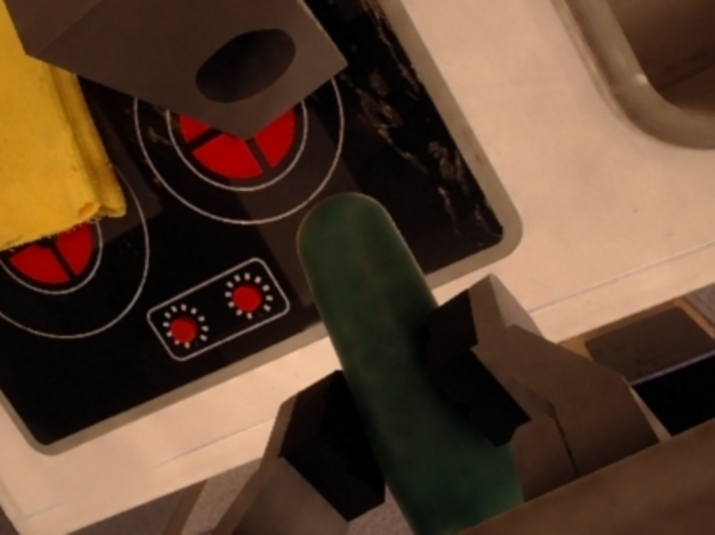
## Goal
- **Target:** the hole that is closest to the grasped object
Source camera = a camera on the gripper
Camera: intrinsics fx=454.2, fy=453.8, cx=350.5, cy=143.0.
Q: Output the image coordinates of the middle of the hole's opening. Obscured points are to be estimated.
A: [248, 67]

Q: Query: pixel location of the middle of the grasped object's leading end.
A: [329, 202]

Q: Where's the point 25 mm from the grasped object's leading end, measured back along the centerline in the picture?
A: [373, 296]

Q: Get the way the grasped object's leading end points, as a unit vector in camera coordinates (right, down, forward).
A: [-0.41, -0.75, 0.52]

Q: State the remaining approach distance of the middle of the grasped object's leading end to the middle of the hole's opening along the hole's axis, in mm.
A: 34.8 mm

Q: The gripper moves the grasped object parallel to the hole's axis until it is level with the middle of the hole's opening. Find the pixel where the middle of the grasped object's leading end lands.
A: [262, 94]

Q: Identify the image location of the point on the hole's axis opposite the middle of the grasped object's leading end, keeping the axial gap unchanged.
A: [322, 187]

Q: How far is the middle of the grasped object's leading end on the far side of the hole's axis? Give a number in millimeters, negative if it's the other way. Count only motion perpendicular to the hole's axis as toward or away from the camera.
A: +14.9

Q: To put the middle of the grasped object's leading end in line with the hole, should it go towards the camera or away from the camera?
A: Towards

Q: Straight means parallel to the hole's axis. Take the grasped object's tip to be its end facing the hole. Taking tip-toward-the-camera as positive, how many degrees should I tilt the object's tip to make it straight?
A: 13 degrees

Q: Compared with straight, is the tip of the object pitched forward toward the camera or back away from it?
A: The tip is pitched back away from the camera.

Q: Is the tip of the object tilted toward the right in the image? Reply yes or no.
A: yes

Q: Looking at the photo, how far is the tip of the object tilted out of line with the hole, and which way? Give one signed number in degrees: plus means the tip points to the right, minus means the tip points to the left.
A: 6°
